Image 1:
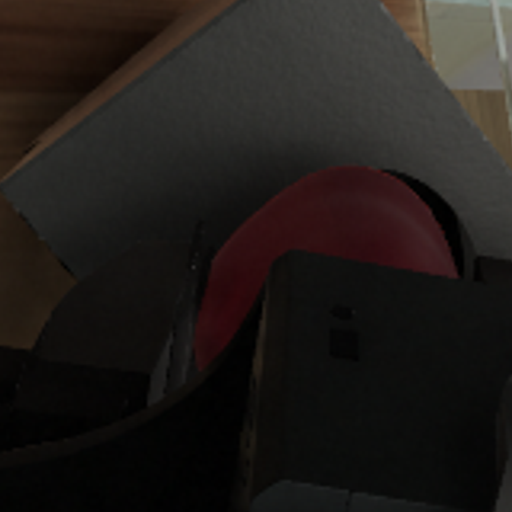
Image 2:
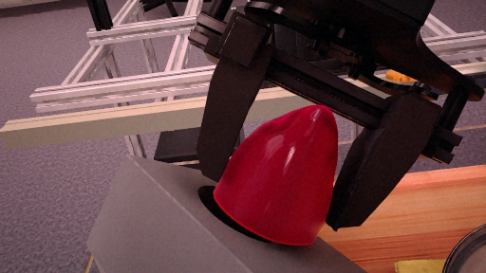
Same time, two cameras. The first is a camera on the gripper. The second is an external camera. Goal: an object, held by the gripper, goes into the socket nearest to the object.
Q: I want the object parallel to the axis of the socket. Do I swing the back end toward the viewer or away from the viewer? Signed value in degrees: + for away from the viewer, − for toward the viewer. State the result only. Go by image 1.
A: +1
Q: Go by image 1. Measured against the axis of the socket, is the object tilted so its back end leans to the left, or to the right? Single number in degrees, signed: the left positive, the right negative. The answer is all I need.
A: 0
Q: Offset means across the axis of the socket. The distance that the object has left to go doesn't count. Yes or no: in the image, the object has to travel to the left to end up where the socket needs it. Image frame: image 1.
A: No
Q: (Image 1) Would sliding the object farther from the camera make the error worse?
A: No
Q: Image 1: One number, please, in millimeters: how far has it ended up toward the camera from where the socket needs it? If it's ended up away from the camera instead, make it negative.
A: +3 mm
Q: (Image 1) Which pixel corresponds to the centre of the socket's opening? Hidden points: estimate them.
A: (358, 308)
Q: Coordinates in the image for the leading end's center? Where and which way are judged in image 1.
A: (335, 299)
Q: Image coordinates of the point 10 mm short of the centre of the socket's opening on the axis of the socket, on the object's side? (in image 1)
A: (362, 331)
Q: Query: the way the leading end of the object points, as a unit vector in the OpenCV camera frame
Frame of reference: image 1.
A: [-0.08, -0.09, 0.99]
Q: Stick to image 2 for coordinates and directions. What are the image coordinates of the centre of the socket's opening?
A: (249, 215)
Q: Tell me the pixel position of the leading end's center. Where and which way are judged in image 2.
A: (262, 216)
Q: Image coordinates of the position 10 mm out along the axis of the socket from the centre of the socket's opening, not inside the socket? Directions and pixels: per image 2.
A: (261, 191)
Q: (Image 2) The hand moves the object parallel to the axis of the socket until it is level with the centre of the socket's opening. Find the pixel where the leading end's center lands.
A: (259, 221)
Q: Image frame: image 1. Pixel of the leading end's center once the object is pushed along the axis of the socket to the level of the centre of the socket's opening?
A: (334, 295)
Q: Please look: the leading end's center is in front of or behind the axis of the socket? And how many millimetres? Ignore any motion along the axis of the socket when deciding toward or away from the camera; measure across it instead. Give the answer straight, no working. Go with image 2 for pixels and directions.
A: in front, 1 mm
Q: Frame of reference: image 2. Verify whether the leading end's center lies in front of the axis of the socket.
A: yes
